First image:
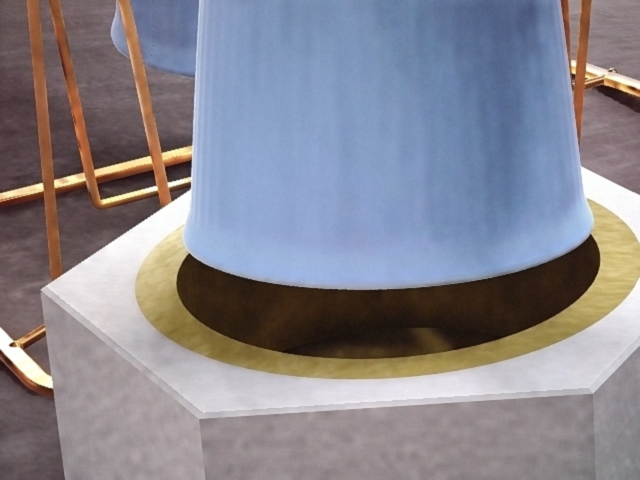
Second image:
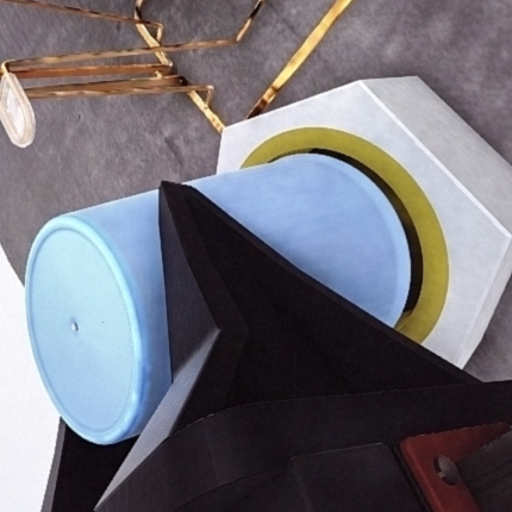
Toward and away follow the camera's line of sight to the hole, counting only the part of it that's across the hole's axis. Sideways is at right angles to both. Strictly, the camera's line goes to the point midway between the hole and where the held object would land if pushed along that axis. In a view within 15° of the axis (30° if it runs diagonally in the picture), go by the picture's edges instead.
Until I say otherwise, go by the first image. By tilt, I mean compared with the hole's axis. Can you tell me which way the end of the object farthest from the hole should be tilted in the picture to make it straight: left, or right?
Left

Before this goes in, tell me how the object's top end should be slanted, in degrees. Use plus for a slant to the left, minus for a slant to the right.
+2°

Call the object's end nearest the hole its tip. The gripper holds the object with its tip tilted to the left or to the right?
The tip is tilted to the left.

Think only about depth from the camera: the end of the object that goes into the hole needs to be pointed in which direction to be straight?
Away from the camera

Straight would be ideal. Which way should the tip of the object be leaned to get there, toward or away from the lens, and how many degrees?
Away from the lens, 7°
